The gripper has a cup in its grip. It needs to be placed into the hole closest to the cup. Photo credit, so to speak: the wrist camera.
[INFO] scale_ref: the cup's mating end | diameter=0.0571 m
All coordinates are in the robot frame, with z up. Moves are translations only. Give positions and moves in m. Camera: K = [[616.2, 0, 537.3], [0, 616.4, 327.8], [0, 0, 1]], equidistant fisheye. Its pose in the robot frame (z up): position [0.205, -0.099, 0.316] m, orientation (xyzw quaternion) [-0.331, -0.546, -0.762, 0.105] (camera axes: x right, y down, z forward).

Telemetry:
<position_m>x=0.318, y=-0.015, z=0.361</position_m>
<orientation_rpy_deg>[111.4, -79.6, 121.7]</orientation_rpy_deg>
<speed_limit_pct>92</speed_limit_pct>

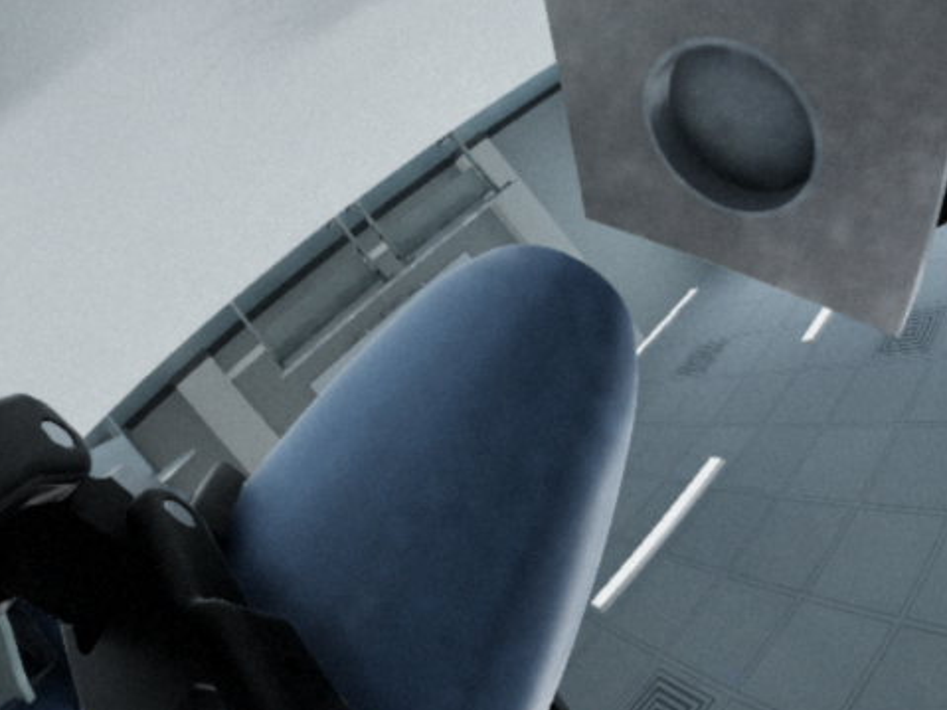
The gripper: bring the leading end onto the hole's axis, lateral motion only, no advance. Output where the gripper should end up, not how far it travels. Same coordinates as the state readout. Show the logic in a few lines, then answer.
Now at x=0.318, y=-0.015, z=0.361
Move by x=-0.011, y=-0.009, z=-0.005
x: 0.318 - 0.011 = 0.307
y: -0.015 - 0.009 = -0.024
z: 0.361 - 0.005 = 0.356
Answer: x=0.307, y=-0.024, z=0.356
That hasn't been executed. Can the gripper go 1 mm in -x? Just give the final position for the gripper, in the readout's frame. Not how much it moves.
x=0.317, y=-0.015, z=0.361
